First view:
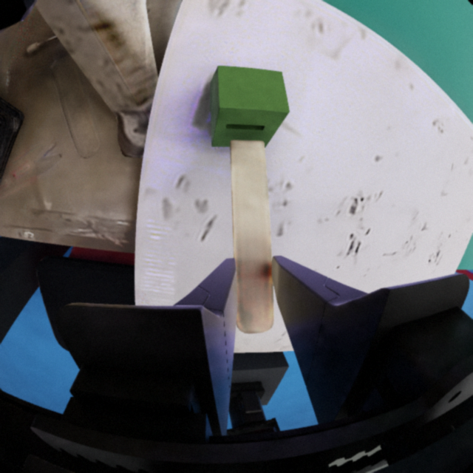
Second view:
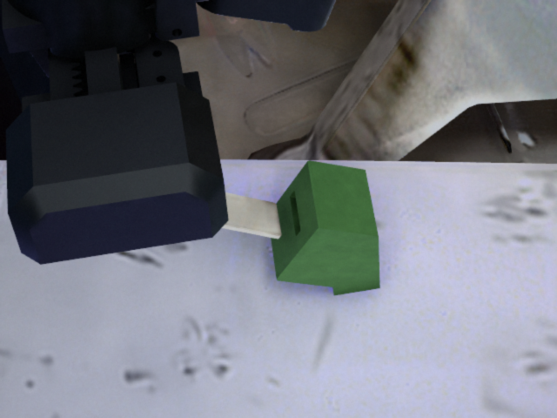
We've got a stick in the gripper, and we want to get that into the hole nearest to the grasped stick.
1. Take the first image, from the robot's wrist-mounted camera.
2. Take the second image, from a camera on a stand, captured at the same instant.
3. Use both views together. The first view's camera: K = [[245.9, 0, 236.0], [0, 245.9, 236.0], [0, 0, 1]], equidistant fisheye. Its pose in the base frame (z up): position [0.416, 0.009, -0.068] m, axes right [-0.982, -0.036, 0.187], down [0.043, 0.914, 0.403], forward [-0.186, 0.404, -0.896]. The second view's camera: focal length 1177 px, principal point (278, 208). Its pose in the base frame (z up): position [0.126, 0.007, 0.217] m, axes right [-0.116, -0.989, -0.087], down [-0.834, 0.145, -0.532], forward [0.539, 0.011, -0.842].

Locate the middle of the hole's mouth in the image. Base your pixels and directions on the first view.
(245, 127)
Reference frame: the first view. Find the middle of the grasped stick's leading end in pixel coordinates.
(246, 141)
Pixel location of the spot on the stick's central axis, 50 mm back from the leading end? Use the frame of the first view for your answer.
(252, 235)
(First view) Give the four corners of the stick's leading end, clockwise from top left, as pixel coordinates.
(230, 139), (264, 140), (263, 142), (229, 142)
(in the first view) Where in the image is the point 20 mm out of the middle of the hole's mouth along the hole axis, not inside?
(248, 162)
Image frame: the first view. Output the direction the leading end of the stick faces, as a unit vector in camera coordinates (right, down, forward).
[-0.04, -0.99, 0.14]
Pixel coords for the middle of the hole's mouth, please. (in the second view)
(295, 213)
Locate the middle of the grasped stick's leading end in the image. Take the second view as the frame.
(278, 221)
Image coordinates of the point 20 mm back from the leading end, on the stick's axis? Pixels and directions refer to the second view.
(234, 212)
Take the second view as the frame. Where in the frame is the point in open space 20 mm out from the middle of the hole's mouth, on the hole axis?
(250, 206)
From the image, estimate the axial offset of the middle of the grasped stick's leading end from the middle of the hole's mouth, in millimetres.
5.7 mm
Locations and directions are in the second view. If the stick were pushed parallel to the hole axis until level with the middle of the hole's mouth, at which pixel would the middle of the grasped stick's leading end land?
(290, 222)
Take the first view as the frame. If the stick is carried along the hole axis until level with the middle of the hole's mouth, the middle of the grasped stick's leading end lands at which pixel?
(246, 131)
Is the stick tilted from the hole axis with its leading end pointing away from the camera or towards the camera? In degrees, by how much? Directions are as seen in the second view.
away, 1 degree
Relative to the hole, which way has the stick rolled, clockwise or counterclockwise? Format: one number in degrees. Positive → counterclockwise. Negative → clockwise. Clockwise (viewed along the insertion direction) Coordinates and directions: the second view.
5
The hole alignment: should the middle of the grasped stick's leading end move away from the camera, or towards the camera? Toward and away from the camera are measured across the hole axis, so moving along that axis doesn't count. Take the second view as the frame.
towards
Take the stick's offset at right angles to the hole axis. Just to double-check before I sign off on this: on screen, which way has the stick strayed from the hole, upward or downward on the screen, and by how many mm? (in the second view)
Downward, 4.2 mm
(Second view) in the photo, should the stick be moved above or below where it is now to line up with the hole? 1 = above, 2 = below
1
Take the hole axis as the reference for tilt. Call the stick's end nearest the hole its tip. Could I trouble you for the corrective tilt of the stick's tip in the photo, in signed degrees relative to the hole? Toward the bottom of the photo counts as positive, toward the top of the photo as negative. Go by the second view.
-3°
